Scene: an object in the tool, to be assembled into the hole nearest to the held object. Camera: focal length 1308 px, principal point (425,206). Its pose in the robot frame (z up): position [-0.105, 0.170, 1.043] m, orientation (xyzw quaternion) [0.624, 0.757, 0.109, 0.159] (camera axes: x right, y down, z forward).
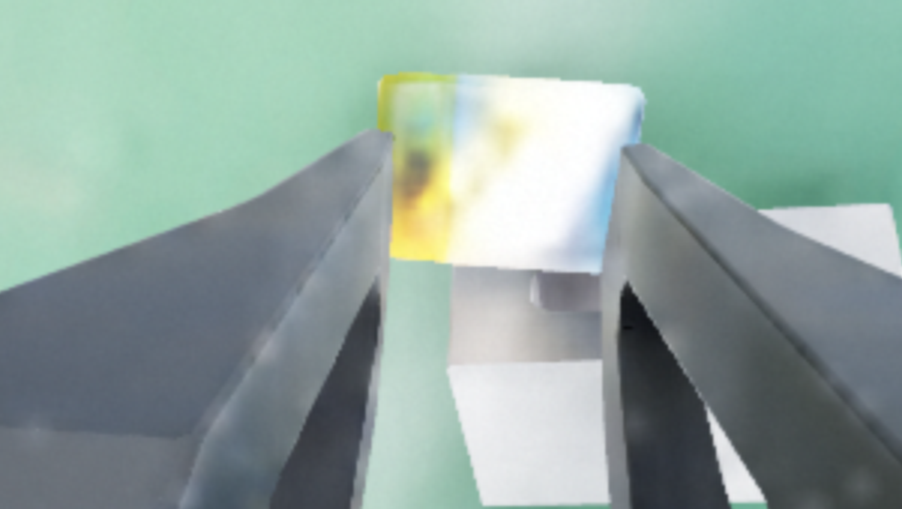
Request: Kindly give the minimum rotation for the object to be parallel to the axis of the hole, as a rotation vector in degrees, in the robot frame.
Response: [2, 13, 8]
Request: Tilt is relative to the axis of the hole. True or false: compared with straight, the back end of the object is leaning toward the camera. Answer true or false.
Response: false
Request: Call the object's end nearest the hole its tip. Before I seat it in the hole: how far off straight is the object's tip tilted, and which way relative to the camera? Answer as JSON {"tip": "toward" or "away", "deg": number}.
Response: {"tip": "toward", "deg": 11}
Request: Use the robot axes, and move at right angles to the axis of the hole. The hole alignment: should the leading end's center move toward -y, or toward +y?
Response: +y
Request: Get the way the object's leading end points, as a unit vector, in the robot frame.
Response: [0.94, 0.09, -0.33]
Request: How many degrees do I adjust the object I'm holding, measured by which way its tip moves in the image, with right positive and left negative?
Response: 10°
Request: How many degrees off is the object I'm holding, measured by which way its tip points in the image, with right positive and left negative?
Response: -10°
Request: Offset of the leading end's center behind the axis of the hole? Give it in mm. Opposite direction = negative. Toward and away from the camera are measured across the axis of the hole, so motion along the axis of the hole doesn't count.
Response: 2
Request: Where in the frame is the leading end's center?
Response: (494,261)
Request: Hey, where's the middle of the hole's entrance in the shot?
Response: (658,285)
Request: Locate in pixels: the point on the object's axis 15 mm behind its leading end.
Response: (505,143)
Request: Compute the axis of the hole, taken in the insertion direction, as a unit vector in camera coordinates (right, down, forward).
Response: [0.15, 0.60, 0.78]
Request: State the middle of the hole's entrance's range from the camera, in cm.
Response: 13.3 cm
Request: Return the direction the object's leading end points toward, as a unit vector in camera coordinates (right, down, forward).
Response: [-0.03, 0.75, 0.66]
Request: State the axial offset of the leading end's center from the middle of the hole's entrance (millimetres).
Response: 4 mm
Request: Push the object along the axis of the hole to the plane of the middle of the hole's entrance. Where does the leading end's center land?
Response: (499,285)
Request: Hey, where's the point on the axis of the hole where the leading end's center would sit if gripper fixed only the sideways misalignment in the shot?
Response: (657,261)
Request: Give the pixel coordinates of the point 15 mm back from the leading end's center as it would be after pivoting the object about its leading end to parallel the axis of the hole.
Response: (477,166)
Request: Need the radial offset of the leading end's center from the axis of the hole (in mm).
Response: 16 mm
